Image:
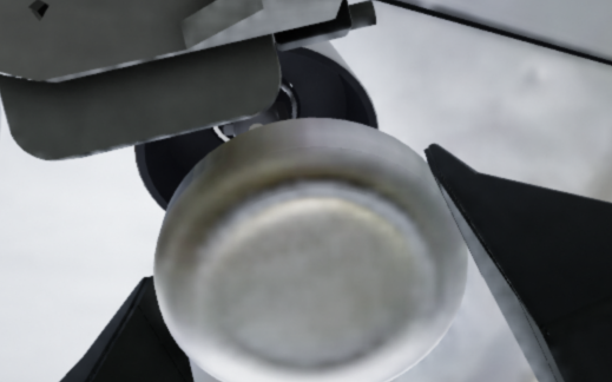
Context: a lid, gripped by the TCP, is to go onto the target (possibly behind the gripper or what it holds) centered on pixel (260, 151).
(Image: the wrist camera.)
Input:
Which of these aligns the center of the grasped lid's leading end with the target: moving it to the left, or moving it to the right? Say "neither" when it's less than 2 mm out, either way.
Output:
Left
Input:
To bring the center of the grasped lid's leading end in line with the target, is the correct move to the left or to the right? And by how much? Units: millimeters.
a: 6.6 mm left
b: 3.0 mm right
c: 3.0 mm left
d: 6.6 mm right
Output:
a
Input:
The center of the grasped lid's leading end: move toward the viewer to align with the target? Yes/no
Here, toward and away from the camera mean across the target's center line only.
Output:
Yes
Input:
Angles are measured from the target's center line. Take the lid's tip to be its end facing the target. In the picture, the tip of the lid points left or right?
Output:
right
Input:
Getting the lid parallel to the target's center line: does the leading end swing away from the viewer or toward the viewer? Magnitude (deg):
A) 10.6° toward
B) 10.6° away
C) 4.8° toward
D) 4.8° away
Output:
A
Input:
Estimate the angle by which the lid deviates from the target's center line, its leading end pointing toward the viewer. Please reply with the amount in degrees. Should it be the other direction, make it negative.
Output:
-10.6
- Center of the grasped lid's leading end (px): [311, 254]
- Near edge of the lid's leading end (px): [287, 119]
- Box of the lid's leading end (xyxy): [159, 118, 458, 367]
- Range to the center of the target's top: 18.5 cm
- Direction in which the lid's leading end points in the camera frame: [-0.09, -0.47, 0.88]
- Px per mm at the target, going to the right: 4.0
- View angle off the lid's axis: 34.2°
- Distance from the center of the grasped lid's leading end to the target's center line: 7.1 mm
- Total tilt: 11.5°
